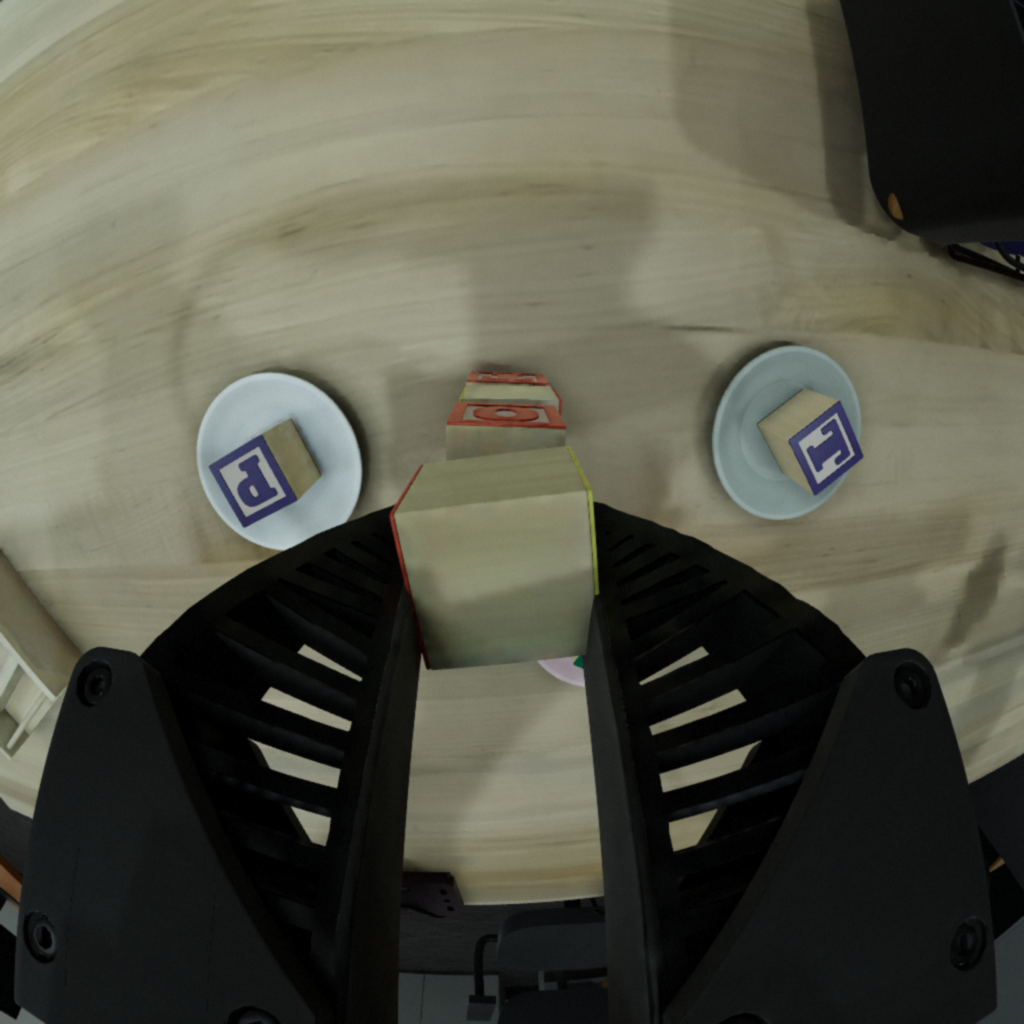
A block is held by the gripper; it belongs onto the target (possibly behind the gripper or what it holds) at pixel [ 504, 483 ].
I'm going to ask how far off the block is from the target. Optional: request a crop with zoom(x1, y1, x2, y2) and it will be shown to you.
zoom(340, 360, 650, 670)
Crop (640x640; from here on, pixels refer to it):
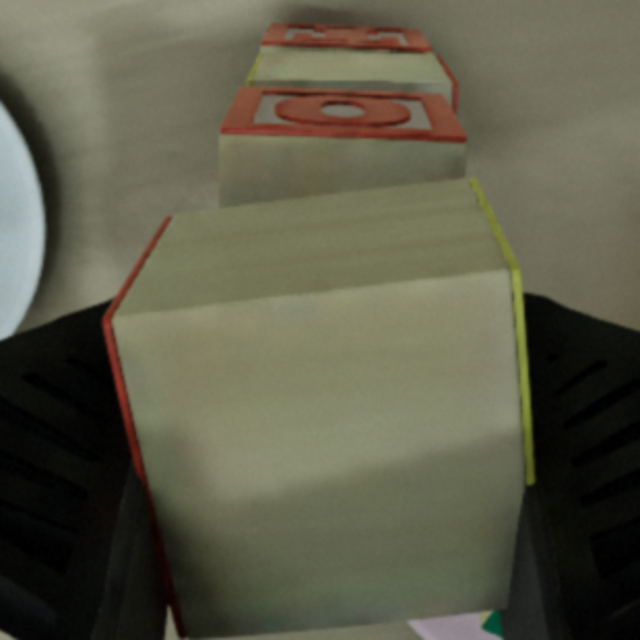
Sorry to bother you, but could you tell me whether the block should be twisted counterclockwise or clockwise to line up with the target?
Clockwise
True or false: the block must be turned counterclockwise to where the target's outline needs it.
False
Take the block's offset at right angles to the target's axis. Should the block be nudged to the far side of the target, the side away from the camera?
No
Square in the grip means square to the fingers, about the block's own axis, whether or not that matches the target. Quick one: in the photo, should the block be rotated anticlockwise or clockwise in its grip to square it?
It should be rotated clockwise in its grip.
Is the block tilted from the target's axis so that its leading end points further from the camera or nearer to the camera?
further
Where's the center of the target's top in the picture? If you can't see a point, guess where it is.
(338, 254)
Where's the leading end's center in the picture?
(339, 334)
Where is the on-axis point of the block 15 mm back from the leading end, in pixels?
(337, 397)
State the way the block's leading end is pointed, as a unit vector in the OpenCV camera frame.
[0.00, -0.35, 0.94]
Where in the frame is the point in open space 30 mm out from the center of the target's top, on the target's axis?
(340, 358)
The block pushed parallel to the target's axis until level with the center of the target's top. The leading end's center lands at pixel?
(338, 259)
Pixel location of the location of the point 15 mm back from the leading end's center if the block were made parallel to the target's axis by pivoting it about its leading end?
(340, 402)
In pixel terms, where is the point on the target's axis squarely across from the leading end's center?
(339, 328)
